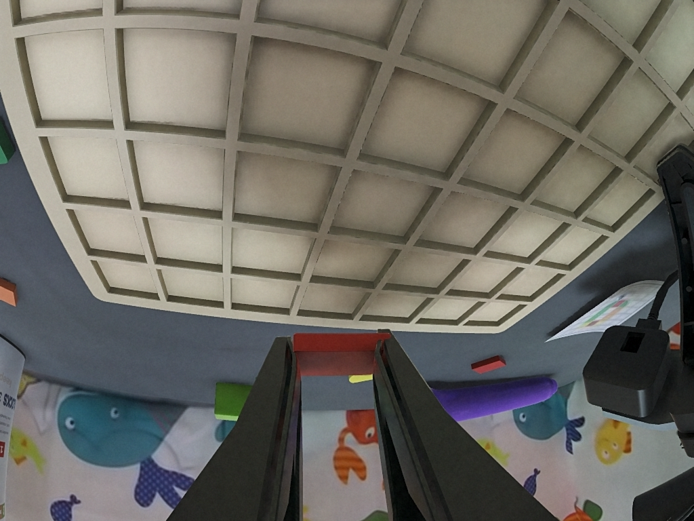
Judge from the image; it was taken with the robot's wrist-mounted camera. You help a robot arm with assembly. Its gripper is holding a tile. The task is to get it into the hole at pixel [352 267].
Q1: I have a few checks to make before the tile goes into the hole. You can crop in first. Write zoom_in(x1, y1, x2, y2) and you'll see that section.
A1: zoom_in(200, 180, 450, 430)
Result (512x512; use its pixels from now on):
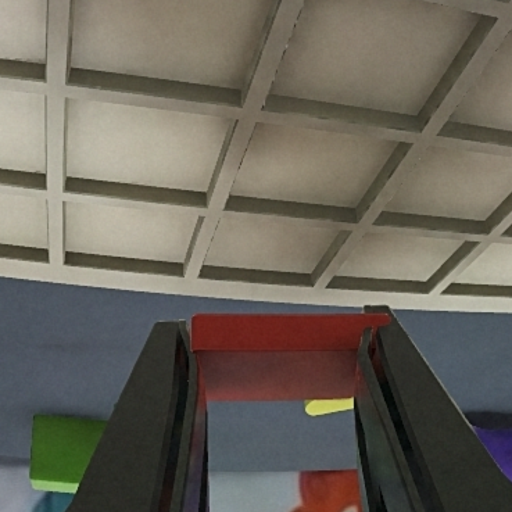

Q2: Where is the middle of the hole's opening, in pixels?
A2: [313, 178]

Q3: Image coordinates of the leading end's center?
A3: [280, 345]

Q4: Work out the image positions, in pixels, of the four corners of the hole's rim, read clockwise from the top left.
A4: [257, 122], [412, 143], [357, 223], [223, 209]

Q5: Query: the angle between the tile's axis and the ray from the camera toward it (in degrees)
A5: 71 degrees

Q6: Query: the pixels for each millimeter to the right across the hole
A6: 5.7

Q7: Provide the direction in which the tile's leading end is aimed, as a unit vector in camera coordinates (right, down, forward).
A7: [-0.06, -0.83, 0.55]

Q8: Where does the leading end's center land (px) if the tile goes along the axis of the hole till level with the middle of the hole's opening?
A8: [271, 150]

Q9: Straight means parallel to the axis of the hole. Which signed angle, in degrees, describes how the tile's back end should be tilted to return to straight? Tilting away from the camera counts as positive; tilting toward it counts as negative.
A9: -2°

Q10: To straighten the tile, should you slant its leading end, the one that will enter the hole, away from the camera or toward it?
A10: away

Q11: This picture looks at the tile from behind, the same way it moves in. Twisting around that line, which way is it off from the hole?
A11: Counterclockwise.

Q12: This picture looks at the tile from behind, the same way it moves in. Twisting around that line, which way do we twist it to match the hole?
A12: Clockwise.

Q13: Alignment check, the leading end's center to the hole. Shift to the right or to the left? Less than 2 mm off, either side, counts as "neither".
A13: Right

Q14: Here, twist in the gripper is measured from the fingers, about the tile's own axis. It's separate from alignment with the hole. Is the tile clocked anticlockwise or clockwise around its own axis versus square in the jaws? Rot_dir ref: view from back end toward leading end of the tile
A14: Clockwise

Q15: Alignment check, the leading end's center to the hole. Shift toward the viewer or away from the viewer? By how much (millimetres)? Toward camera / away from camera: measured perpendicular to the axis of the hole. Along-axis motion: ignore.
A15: Away, 9 mm

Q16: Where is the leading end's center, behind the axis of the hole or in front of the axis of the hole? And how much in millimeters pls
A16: In front, 9 mm
